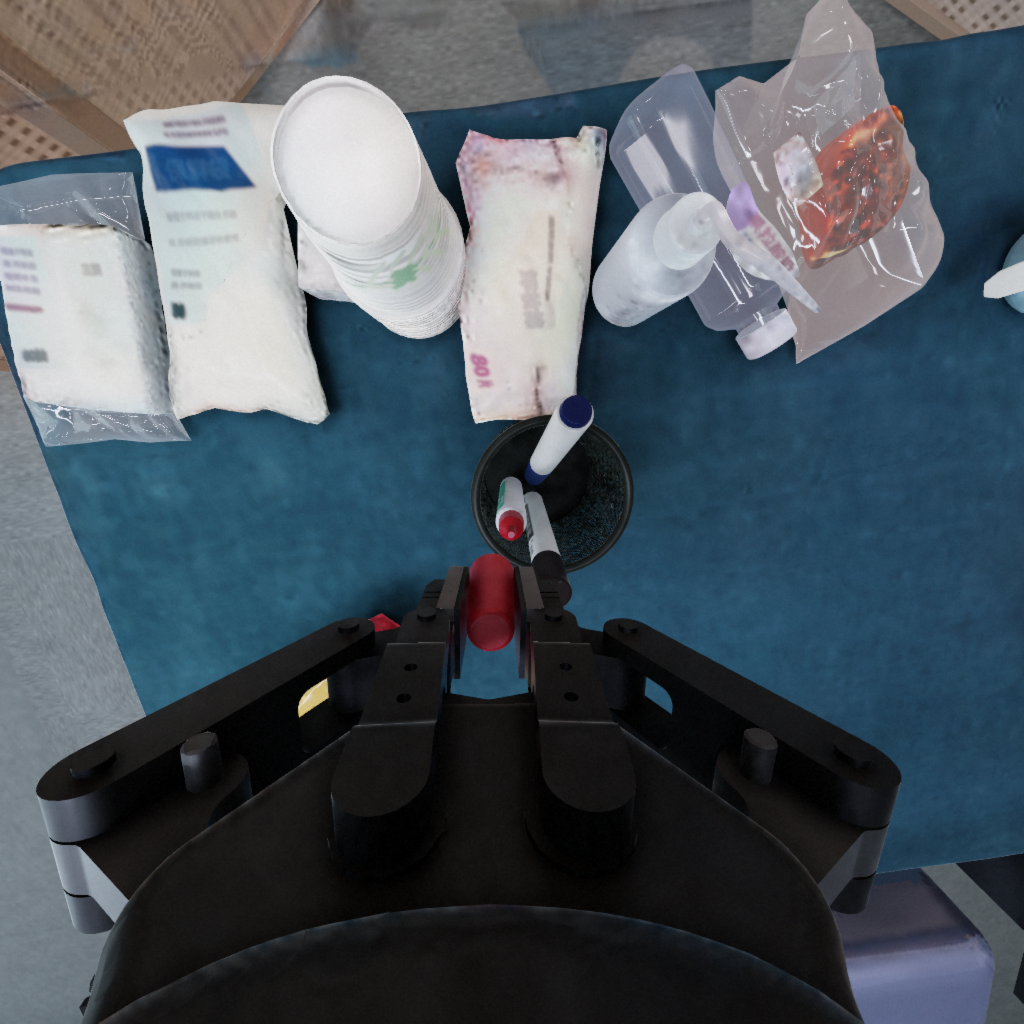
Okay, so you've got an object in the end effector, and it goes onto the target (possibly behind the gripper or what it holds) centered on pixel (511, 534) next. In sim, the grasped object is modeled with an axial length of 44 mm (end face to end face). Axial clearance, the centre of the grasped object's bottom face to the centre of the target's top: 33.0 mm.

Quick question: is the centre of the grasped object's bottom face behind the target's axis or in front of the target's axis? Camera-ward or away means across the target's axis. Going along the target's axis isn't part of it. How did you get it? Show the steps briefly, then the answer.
Leading end at (491, 574), target at (511, 534)
Gap along the axis ≈ 33.0 mm
Pushed straight on, it lands at (492, 547)
Its miss has a component of 11.9 px away from the viewer
Scale that way ≈ 2.04 px/mm
Offset = 11.9 / 2.04 = 5.8 mm
Final answer: Behind
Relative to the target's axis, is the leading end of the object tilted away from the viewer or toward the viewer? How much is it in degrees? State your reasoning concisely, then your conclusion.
If it were straight, the object would be seen about 22° from end-on
It's seen about 23° from end-on
Its tail end leans 23 - 22 = 1° away from the viewer, so its leading end points toward the viewer
Final answer: Toward, 1°
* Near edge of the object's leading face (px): (490, 553)
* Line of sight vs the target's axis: 17°
